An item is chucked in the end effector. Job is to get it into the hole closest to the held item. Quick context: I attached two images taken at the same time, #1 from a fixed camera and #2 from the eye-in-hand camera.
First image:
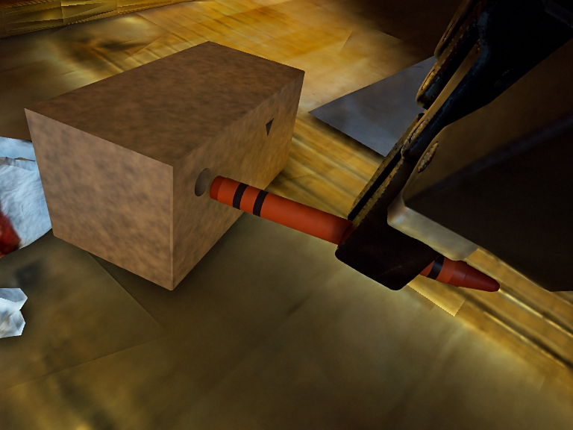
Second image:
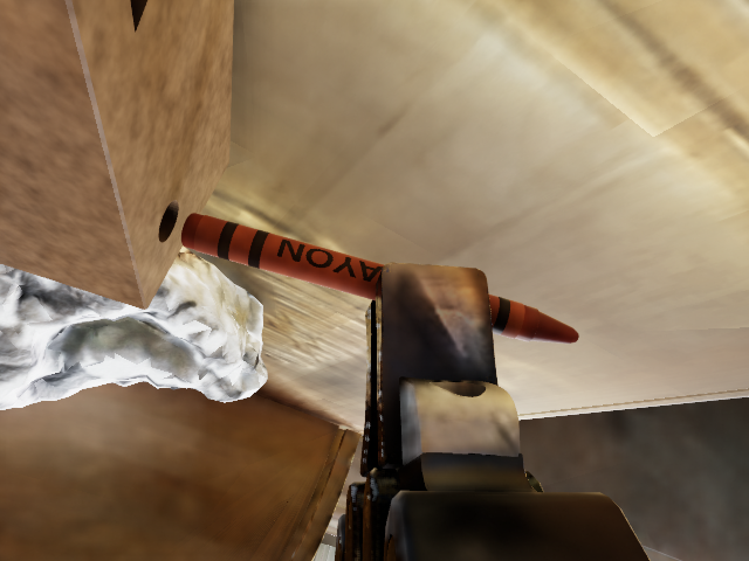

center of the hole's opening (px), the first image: [202, 182]
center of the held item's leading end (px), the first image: [214, 186]
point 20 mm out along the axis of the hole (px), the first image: [261, 205]
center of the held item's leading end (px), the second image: [187, 229]
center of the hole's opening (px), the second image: [168, 221]
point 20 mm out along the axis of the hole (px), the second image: [261, 252]
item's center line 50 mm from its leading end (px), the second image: [416, 293]
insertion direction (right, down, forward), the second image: [-0.94, -0.32, -0.09]
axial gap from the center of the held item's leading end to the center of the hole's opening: 4.1 mm
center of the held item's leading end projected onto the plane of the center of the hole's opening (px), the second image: [168, 222]
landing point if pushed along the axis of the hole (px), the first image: [202, 182]
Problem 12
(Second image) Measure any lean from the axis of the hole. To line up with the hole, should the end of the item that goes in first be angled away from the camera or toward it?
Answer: toward
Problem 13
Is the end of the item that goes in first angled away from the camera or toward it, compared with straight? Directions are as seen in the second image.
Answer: away
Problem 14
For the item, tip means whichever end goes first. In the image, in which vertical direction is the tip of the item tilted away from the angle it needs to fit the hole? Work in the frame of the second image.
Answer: Down
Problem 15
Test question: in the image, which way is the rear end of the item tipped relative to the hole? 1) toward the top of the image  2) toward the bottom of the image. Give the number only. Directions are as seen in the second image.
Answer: 1
